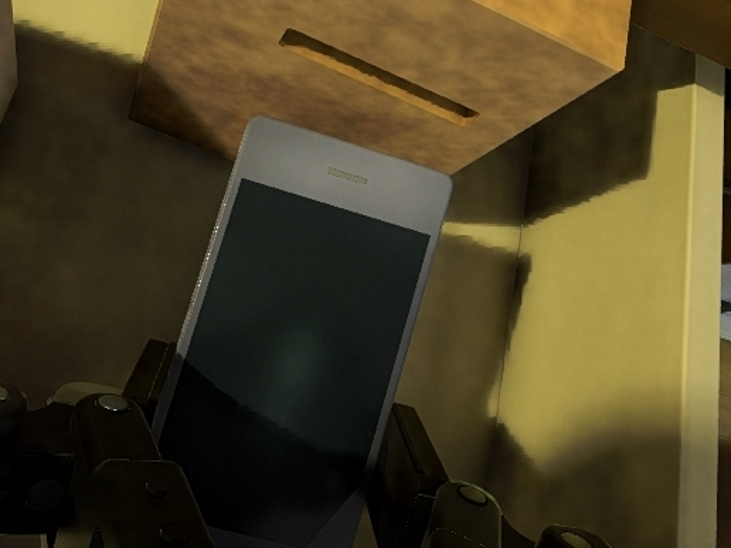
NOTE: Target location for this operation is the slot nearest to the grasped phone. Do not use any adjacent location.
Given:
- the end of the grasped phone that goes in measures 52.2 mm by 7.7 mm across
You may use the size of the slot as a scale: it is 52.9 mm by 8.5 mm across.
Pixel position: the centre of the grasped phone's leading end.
x=354, y=145
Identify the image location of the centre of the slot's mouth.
x=380, y=79
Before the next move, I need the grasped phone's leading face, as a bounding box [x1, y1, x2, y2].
[254, 109, 455, 178]
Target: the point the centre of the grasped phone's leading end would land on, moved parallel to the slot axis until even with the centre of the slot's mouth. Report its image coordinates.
x=370, y=86
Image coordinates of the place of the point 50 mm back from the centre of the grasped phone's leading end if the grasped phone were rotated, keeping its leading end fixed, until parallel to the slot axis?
x=301, y=342
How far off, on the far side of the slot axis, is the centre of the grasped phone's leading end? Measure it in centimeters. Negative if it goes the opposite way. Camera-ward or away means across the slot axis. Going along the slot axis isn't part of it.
+0.42
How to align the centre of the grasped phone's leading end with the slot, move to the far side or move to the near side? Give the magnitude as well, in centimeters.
Near side, 0.42 cm
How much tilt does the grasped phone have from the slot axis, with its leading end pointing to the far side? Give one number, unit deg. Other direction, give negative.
-15
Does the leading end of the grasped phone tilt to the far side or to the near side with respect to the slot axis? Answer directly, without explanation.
Near side
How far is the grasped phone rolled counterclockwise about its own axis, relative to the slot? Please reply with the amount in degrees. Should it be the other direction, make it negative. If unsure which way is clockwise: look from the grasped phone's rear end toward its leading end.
+7
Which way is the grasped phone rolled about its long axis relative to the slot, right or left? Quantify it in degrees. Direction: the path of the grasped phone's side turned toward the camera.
Left, 7°
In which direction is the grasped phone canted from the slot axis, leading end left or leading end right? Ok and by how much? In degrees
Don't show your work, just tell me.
Right, 1°
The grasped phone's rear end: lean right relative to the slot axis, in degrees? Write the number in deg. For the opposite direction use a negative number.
-1
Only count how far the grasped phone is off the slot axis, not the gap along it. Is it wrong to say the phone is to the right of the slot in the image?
Yes
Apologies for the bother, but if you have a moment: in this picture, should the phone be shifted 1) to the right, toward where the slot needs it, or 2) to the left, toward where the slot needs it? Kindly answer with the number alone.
1
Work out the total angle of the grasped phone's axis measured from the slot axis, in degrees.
15°
